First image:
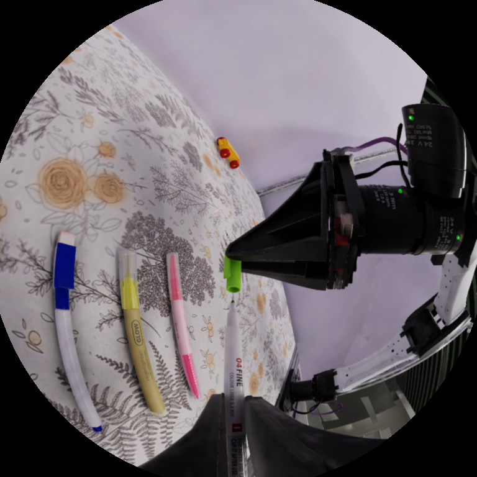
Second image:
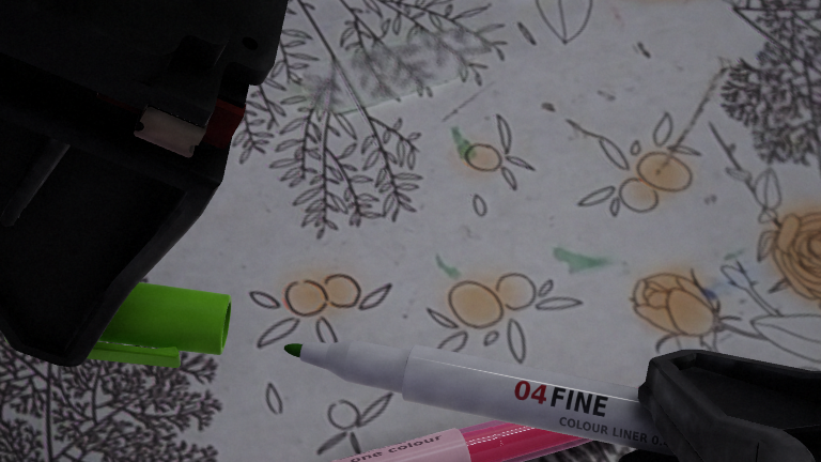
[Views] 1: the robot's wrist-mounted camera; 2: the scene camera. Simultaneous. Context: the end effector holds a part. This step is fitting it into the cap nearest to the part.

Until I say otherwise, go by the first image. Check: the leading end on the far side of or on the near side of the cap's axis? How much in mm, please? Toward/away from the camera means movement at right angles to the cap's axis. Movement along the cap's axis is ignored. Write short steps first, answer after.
The first image: leading end at (232, 299), cap at (233, 289)
The second image: leading end at (283, 347), cap at (225, 325)
Let g be the gap along the axis, d the offset away from the first image's camera, and s the offset to the right in the first image
s ≈ -0.2 mm
In the first image it looks 7.3 mm out along the axis: 0.88 g + 0.47 d = 7.3
In the second image it looks 10.9 mm out along the axis: 1.0 g + 0.08 d - 0.04 s = 10.9
Solving: g = 11.3 mm, d = -5.7 mm
So: Near side, 5.7 mm

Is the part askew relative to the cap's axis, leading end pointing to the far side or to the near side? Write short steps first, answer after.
If it were straight, the part would be seen about 66° from end-on
It's seen about 53° from end-on
Its back end leans 66 - 53 = 13° to the near side, so its leading end points to the far side
So: Far side

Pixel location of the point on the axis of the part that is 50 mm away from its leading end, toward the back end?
(233, 371)

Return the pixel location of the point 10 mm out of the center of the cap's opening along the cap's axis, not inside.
(233, 301)

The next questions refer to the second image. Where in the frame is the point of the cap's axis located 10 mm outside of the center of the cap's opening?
(280, 332)

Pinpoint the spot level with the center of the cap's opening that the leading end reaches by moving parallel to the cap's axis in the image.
(221, 339)

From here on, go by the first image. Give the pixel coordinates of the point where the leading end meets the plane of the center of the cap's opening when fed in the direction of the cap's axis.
(233, 285)

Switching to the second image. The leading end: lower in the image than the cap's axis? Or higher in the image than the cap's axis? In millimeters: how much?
Lower, 2.6 mm

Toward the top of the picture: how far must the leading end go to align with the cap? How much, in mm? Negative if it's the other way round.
2.6

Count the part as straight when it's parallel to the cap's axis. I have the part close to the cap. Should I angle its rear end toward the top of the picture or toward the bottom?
Top

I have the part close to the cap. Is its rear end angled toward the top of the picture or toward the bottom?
Bottom
